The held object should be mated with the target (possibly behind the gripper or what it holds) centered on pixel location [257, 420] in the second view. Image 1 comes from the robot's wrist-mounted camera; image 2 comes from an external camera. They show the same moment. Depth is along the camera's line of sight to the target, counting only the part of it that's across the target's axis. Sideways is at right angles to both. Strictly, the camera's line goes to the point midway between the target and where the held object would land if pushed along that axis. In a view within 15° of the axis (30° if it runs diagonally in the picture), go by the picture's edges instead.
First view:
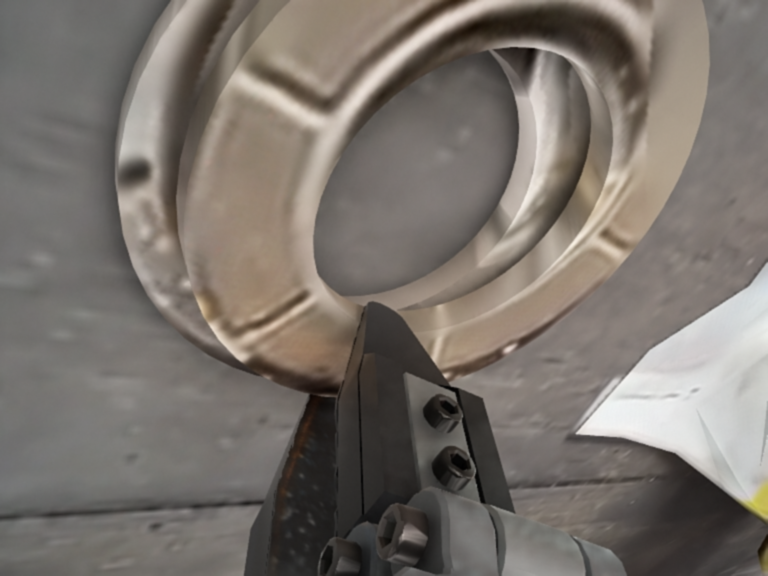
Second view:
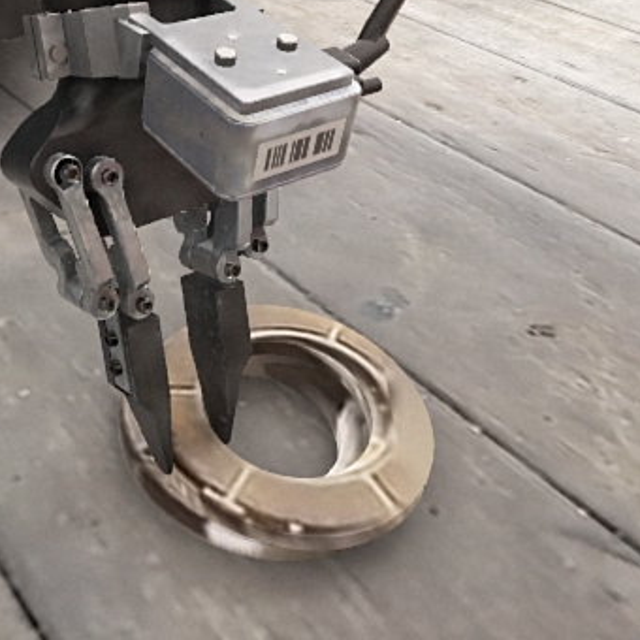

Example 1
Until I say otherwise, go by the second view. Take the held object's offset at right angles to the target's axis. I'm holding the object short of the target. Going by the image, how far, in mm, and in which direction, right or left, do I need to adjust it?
8.7 mm, left
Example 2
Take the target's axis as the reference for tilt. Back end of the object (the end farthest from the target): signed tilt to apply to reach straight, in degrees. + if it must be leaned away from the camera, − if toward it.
4°
